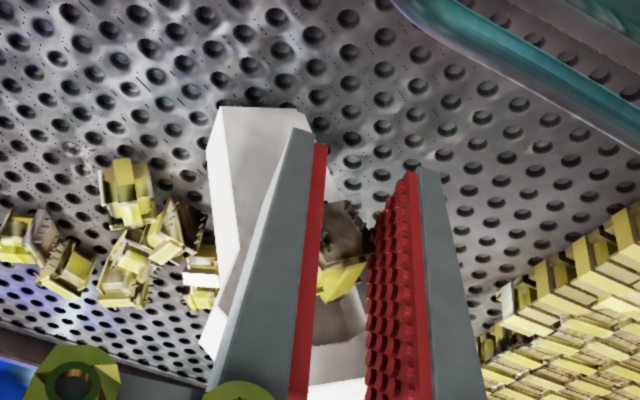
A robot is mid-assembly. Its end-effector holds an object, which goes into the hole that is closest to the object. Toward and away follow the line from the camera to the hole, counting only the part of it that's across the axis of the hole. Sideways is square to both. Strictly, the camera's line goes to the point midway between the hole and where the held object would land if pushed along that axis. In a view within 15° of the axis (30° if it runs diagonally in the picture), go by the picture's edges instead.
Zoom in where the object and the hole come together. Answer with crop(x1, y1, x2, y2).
crop(170, 170, 400, 400)
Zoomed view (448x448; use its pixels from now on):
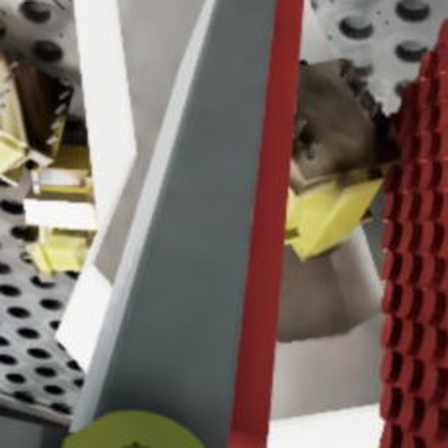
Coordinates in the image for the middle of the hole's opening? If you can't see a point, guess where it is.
[286, 245]
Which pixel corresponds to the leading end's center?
[284, 196]
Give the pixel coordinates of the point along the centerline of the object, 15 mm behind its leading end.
[329, 109]
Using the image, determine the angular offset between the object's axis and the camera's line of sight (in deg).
44°
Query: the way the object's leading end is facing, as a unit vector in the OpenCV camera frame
[-0.33, 0.69, 0.65]
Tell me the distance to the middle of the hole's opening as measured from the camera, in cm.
14.9 cm
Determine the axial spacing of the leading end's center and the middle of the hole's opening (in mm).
3.7 mm
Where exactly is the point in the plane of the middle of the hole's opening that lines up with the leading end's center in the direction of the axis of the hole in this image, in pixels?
[274, 211]
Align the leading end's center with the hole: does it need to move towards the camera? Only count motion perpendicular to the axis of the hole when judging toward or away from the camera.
yes
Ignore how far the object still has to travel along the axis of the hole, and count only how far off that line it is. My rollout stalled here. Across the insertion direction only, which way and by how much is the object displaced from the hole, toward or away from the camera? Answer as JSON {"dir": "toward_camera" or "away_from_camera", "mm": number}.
{"dir": "away_from_camera", "mm": 2.9}
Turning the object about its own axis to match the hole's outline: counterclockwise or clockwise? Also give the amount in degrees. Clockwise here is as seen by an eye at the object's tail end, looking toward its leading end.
clockwise, 11°
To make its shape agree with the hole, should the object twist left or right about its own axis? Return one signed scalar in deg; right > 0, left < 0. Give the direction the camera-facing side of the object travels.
-11
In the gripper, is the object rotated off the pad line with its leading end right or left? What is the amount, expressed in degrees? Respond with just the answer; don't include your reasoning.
0°
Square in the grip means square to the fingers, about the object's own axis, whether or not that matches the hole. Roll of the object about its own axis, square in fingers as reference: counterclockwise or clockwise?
counterclockwise
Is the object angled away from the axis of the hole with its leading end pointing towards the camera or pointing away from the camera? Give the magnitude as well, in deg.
towards, 8°
